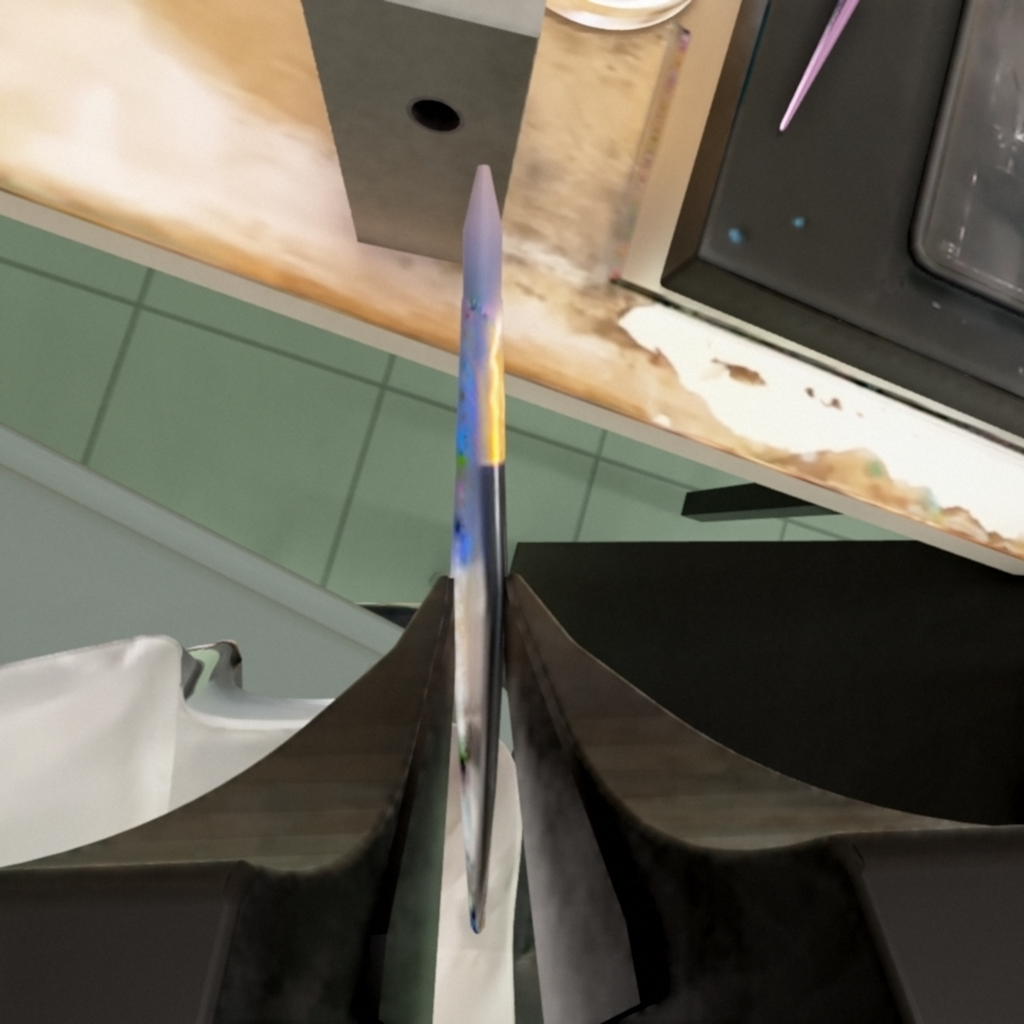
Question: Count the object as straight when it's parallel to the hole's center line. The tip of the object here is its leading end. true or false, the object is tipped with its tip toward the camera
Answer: true

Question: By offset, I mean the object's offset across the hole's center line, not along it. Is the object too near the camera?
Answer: Yes

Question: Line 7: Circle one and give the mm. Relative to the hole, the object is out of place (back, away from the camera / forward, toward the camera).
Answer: Forward, toward the camera, 4 mm

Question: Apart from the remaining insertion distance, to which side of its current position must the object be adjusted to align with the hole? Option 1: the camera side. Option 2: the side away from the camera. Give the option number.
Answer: 2

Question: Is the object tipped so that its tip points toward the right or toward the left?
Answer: Its tip points toward the left.

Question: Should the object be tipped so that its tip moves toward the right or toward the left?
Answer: Its tip should move toward the right.

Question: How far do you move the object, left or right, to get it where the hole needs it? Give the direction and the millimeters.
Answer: 9 mm left

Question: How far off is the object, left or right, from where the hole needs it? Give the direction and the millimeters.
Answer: 9 mm right

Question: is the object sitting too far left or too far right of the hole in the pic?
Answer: too far right
